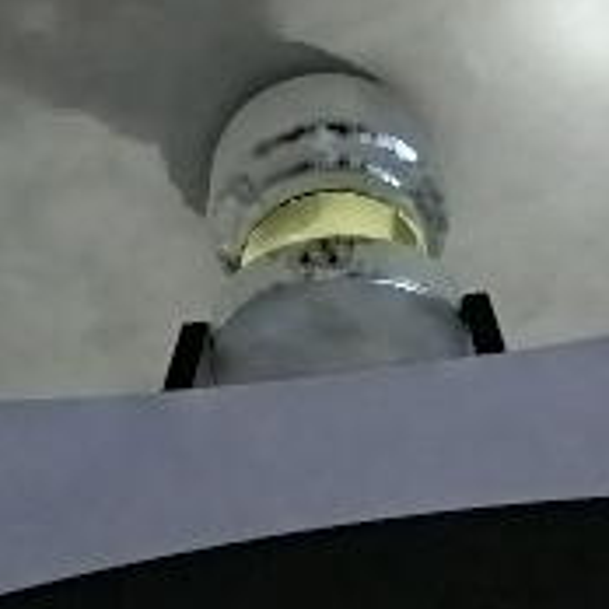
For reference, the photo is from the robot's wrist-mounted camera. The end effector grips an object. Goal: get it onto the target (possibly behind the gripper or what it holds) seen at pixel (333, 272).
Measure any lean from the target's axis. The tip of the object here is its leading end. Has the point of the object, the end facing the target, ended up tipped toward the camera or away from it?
Toward the camera
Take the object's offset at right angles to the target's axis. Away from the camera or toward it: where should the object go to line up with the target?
Away from it
